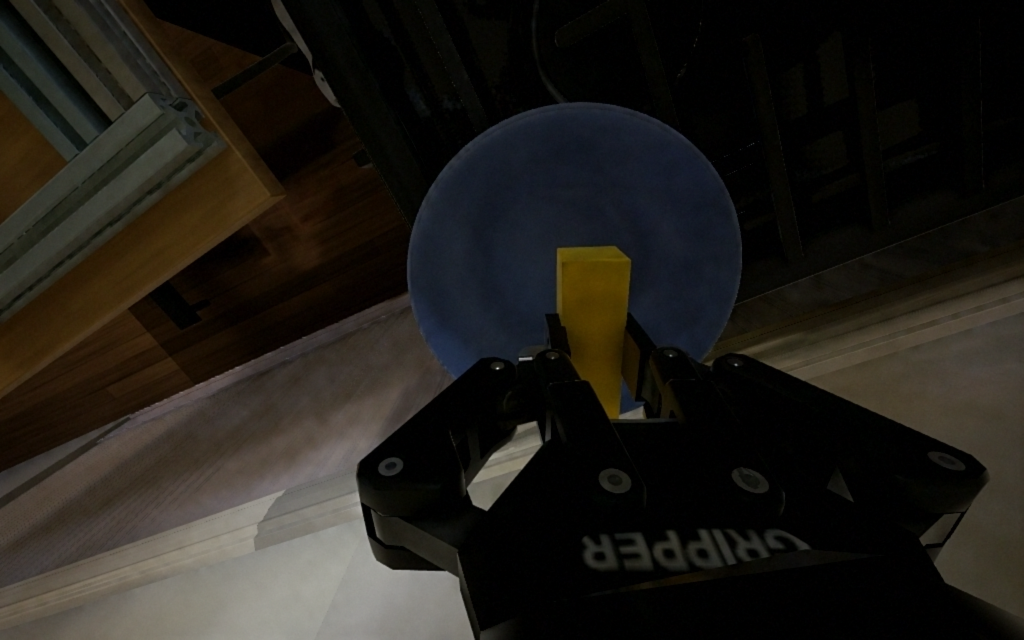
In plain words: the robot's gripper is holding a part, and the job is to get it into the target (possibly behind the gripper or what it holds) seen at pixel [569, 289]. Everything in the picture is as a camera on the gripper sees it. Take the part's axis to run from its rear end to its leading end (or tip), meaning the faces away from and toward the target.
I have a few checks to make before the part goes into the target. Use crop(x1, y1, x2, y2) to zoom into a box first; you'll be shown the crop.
crop(270, 0, 870, 600)
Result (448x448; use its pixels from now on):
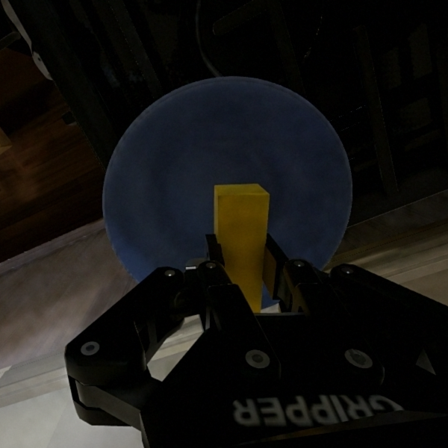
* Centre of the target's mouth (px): [223, 216]
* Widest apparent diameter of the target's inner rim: 246 px
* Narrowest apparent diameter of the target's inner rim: 229 px
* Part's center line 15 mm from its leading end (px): [237, 256]
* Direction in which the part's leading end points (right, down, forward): [0.04, -0.37, 0.93]
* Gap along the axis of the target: 20.0 mm
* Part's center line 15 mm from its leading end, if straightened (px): [237, 257]
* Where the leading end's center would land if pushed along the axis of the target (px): [230, 235]
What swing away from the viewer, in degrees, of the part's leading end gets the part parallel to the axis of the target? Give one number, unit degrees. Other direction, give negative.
-0.9
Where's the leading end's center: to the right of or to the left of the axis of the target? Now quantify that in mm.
Right, 1.2 mm
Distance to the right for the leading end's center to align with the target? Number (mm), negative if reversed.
-1.2
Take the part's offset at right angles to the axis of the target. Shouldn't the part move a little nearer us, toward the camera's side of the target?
Yes
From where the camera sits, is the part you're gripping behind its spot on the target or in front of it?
Behind
